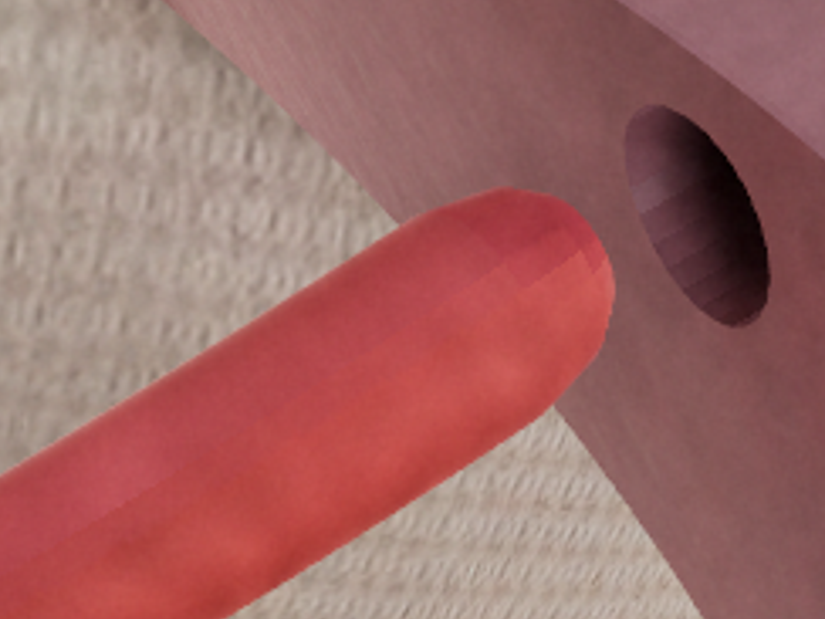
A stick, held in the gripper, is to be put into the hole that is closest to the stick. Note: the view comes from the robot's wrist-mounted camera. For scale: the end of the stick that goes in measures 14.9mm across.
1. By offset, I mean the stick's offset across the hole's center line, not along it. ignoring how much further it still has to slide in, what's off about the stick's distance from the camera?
it's too far
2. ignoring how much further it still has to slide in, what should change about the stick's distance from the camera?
make it closer
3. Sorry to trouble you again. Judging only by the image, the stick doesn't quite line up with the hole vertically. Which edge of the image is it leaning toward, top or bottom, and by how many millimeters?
Top, 1.7 mm
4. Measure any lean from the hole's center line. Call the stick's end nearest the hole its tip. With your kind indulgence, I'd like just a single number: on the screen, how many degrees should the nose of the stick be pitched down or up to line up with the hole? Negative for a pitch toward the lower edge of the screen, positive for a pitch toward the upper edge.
-3°
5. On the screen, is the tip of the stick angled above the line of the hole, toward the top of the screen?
Yes
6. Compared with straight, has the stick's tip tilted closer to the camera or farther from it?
Farther from the camera.
